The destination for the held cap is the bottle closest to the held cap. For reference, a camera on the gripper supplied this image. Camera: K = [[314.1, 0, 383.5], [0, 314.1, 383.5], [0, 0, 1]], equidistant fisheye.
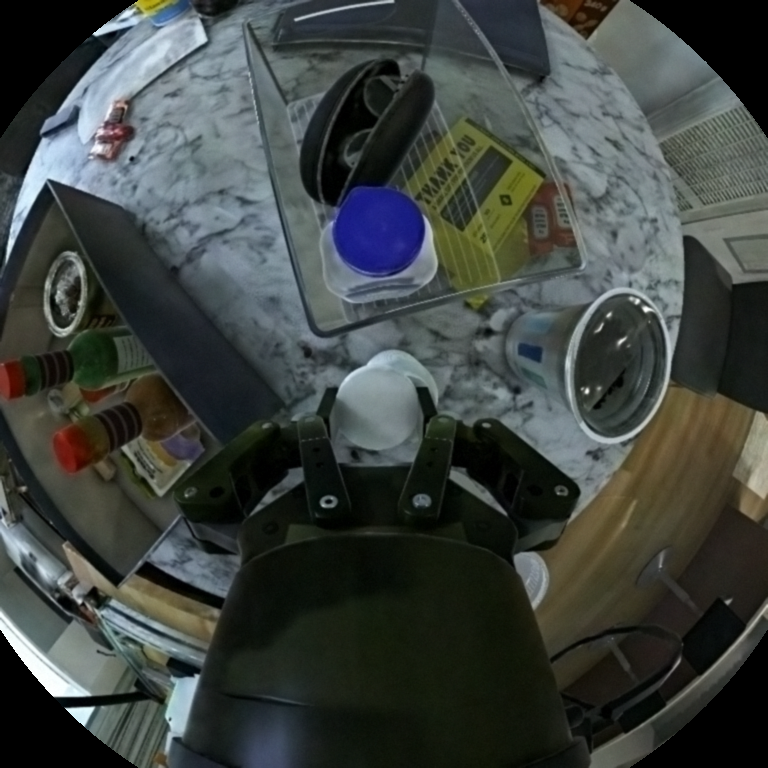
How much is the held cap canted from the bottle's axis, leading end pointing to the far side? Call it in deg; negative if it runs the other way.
-3

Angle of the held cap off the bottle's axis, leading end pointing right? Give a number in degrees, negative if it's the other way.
+1

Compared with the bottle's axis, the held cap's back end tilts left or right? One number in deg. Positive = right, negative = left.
-1

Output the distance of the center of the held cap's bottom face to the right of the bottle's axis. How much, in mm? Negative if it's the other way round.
-14

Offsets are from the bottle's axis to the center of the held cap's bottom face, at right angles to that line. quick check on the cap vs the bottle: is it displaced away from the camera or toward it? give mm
toward the camera, 8 mm
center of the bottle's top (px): (403, 409)
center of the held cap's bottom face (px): (377, 404)
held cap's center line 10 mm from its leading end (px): (377, 410)
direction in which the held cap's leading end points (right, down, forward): [-0.03, -0.26, 0.97]
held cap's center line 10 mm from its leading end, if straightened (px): (377, 409)
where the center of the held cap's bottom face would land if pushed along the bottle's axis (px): (377, 401)
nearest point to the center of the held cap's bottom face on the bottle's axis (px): (404, 412)
